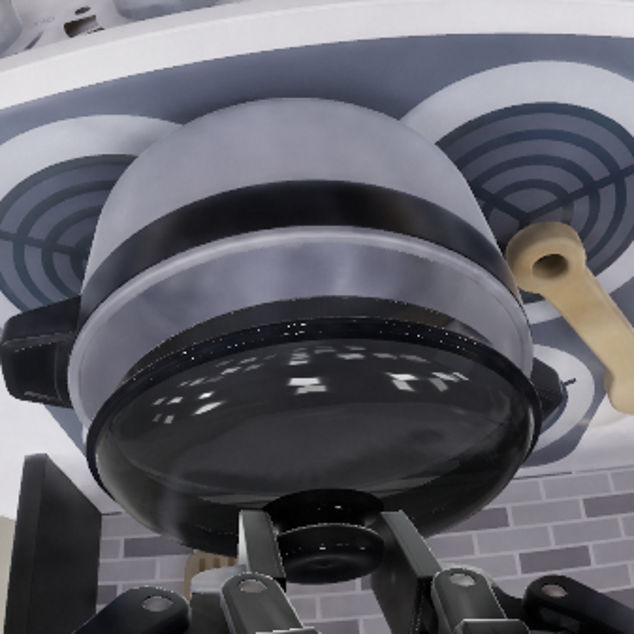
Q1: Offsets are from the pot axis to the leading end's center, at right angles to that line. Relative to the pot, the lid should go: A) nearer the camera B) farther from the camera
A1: A

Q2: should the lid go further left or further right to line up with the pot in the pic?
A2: further left
